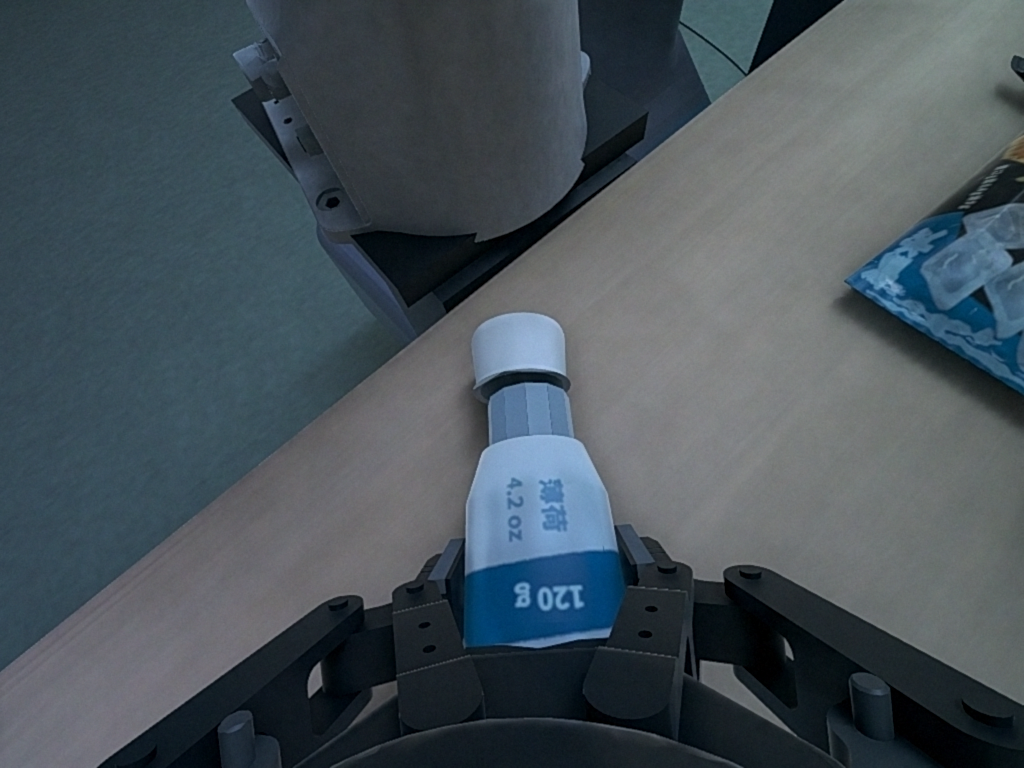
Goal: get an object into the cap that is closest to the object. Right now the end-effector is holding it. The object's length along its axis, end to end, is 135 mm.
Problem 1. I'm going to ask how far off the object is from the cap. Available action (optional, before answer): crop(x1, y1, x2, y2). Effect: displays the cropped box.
crop(370, 320, 800, 750)
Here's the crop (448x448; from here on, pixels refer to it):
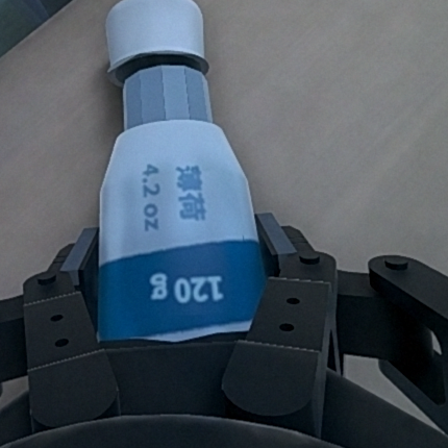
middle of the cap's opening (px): (158, 72)
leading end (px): (164, 85)
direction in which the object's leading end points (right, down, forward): [-0.06, -0.86, 0.50]
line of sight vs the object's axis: 62°
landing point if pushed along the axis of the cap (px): (163, 72)
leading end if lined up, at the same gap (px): (159, 85)
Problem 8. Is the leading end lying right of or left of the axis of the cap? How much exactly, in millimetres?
2.2 mm right
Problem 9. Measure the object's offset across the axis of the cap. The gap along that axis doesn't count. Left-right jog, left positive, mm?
2.2 mm
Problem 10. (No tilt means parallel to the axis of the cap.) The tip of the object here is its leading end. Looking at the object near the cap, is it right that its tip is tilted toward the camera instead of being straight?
No
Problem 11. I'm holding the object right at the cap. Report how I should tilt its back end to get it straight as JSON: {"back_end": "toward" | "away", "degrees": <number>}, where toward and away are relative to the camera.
{"back_end": "away", "degrees": 6}
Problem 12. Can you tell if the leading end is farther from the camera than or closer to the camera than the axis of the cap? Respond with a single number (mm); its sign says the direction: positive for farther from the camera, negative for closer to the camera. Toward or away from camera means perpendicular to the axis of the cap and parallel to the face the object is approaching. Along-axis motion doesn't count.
0.3
